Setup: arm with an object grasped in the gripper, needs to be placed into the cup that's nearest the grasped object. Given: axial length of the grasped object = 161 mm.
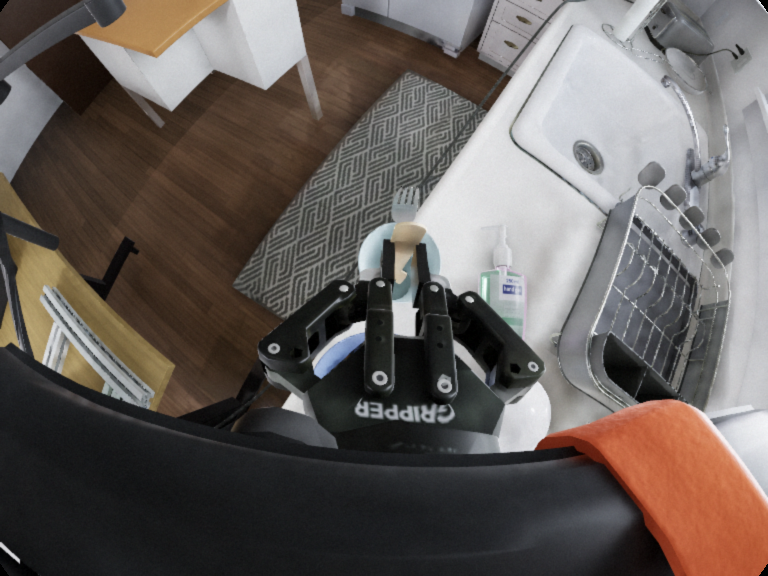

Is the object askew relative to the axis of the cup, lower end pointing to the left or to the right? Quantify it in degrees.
2 deg left
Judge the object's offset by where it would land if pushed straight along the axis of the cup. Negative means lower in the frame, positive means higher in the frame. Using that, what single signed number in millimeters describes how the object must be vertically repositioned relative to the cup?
+24.8 mm
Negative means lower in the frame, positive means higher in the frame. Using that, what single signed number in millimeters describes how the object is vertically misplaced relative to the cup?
-24.8 mm
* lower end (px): [387, 281]
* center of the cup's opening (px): [400, 261]
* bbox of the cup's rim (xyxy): [360, 223, 439, 301]
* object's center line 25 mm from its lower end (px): [389, 276]
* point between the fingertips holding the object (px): [402, 253]
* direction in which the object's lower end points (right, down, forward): [-0.07, 0.17, 0.98]
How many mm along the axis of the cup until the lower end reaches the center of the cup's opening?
Unclear when looking along the axis: about 0 to 24 mm. A look from the side would help.
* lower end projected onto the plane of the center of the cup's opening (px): [386, 284]
